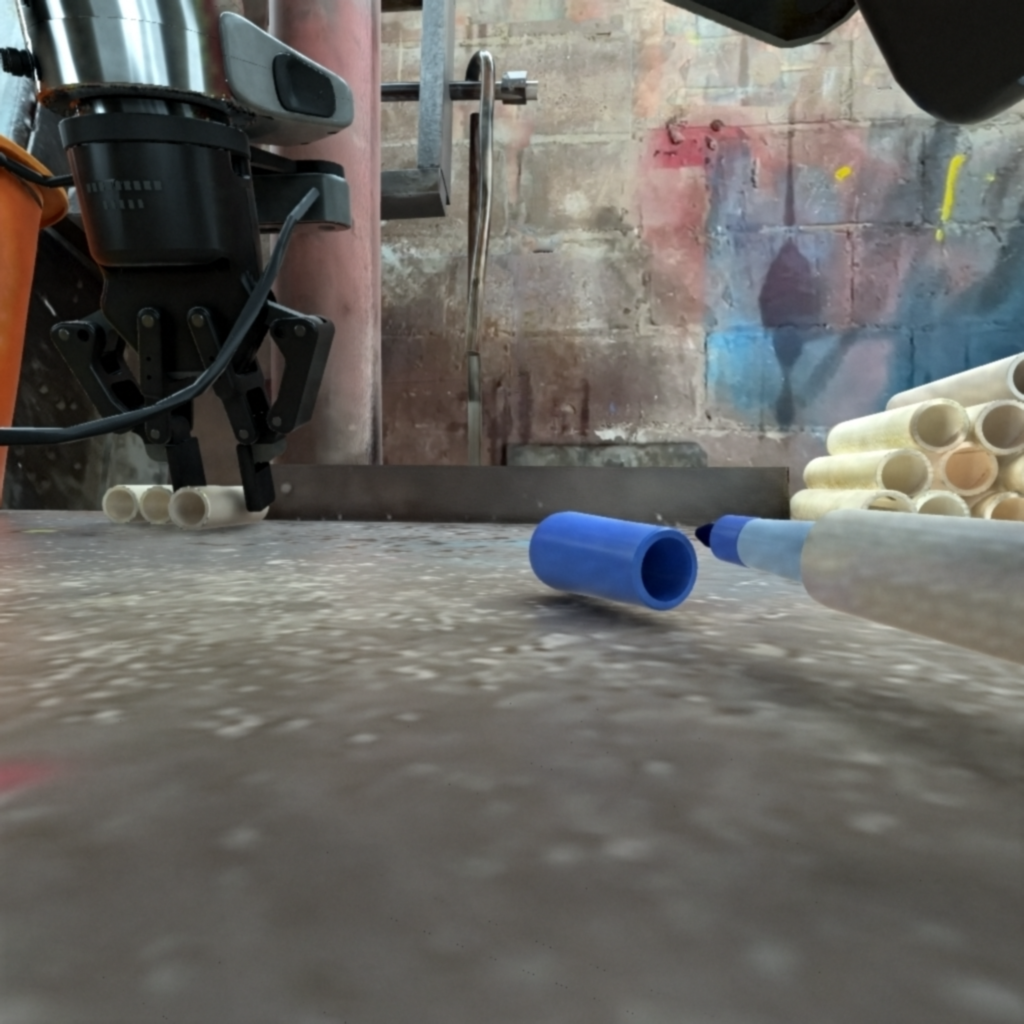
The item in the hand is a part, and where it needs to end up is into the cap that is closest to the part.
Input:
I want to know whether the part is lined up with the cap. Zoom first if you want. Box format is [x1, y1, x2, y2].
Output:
[610, 410, 840, 640]
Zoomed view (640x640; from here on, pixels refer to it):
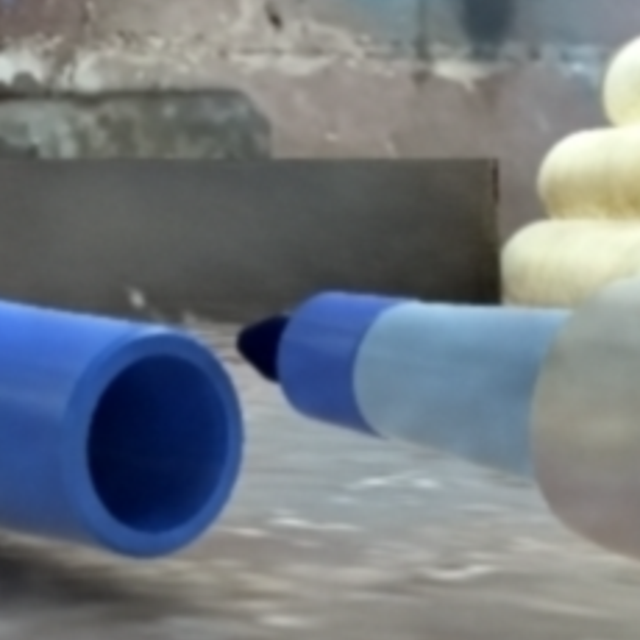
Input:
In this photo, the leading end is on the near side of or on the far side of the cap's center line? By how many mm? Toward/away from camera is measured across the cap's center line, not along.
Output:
far side, 3 mm
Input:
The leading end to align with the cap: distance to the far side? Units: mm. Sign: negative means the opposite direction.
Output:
-3
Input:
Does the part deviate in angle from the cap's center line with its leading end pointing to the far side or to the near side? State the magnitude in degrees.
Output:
far side, 1.2°
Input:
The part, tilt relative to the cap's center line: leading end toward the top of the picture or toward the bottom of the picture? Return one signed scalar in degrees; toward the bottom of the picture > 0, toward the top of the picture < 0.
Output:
-3.4
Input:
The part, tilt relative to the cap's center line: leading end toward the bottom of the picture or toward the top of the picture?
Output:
up
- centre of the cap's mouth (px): x=159, y=443
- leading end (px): x=245, y=341
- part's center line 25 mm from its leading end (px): x=587, y=404
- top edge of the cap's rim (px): x=171, y=354
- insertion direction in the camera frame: [-0.45, -0.04, 0.89]
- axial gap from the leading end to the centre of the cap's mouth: 4 mm
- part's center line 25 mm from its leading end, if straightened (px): x=598, y=376
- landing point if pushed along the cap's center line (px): x=206, y=337
